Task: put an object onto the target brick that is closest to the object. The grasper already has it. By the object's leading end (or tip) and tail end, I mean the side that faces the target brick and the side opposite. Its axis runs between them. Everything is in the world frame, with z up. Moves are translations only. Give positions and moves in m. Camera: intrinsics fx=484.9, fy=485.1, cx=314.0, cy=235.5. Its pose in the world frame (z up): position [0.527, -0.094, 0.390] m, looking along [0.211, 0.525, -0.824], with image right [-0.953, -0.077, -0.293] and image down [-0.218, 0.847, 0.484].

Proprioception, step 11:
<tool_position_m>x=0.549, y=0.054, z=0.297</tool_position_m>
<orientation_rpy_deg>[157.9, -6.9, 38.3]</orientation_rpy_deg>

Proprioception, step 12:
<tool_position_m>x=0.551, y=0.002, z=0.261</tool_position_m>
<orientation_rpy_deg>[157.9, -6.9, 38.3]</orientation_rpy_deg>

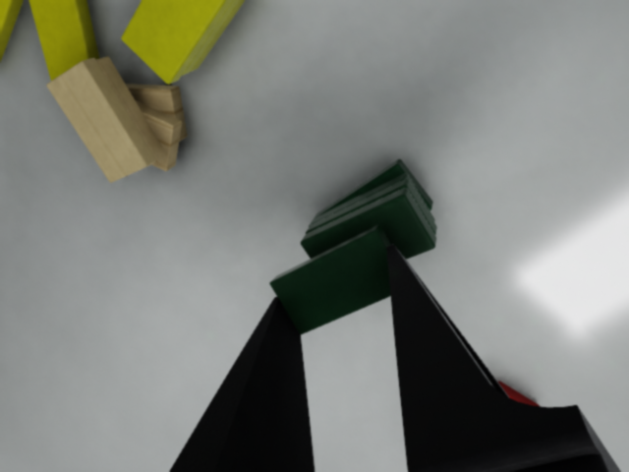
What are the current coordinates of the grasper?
x=0.551, y=0.002, z=0.261
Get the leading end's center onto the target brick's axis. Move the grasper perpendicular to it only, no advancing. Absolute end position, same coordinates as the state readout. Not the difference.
x=0.546, y=-0.008, z=0.261
